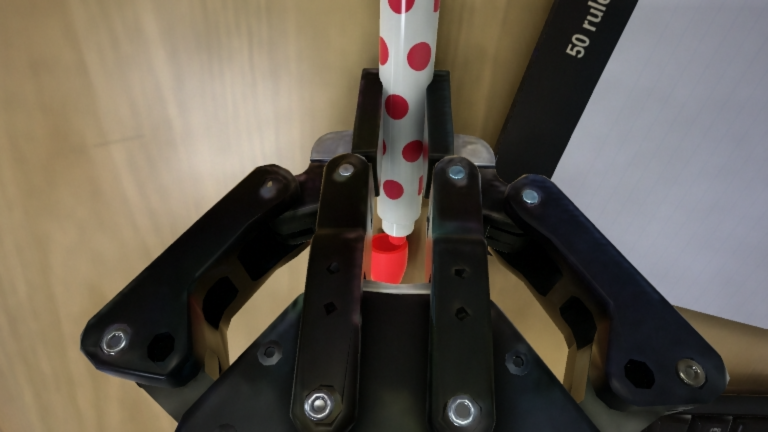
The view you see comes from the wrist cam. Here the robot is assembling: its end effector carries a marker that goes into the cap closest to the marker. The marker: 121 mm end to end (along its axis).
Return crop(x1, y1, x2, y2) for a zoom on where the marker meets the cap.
crop(320, 130, 470, 280)
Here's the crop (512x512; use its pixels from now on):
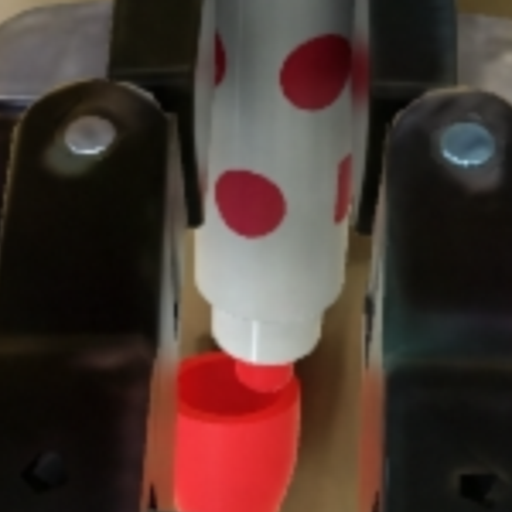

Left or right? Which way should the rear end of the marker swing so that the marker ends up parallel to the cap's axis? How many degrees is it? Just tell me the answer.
left, 1°

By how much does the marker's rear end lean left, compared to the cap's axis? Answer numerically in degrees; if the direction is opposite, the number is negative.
-1

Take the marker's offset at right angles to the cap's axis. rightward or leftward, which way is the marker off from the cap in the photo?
rightward

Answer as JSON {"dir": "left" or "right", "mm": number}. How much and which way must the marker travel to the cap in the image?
{"dir": "left", "mm": 4}

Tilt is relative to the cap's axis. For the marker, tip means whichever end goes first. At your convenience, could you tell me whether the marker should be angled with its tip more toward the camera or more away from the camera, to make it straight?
Toward

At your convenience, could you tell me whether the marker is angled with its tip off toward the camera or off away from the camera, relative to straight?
Away

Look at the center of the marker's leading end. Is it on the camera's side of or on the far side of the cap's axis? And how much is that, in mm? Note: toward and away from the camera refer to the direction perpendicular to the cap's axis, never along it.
camera's side, 2 mm
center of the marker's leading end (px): [263, 379]
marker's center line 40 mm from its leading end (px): [279, 86]
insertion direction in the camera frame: [-0.01, 0.89, 0.46]
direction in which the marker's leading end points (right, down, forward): [-0.02, 0.80, 0.61]
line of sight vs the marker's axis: 49°
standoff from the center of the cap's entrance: 3 mm
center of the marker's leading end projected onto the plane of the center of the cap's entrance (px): [263, 397]
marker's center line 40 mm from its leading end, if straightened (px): [271, 59]
